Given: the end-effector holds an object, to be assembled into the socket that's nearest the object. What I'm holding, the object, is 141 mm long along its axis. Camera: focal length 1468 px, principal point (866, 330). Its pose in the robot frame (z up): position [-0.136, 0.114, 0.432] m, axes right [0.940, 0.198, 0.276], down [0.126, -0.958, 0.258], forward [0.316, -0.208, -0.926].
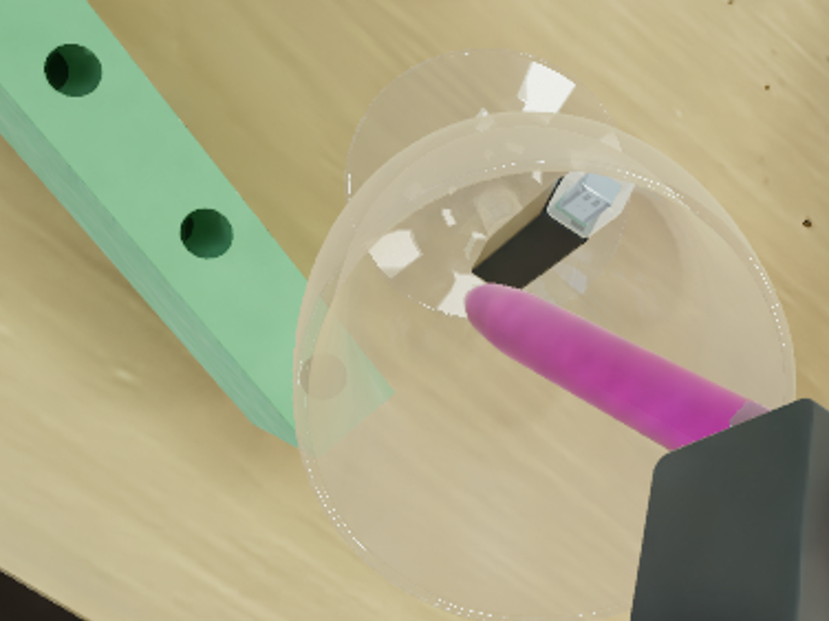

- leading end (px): (472, 298)
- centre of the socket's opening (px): (206, 233)
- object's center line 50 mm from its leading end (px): (626, 380)
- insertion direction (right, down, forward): [-0.65, -0.14, 0.75]
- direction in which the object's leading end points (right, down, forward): [-0.59, -0.22, 0.77]
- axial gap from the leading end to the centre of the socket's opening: 144.5 mm
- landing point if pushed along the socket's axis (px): (181, 221)
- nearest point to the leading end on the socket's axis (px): (504, 315)
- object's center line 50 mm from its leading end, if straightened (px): (651, 346)
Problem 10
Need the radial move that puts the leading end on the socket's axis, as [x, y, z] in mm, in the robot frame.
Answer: [5.3, -2.4, -1.9]
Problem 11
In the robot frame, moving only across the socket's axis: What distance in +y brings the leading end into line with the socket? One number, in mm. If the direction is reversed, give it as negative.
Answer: -2.4
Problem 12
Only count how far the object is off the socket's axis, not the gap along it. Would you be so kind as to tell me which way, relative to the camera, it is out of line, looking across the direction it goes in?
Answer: Toward the camera
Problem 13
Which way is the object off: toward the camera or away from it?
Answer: Toward the camera, 6.0 mm.
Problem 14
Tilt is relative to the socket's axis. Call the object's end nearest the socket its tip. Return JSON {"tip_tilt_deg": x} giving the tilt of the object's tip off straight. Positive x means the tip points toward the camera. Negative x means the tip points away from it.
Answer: {"tip_tilt_deg": -2}
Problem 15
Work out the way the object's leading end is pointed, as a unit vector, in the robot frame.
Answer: [-0.34, -0.07, -0.94]
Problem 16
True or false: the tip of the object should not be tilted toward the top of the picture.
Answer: True
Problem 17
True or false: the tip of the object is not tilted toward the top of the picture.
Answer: False
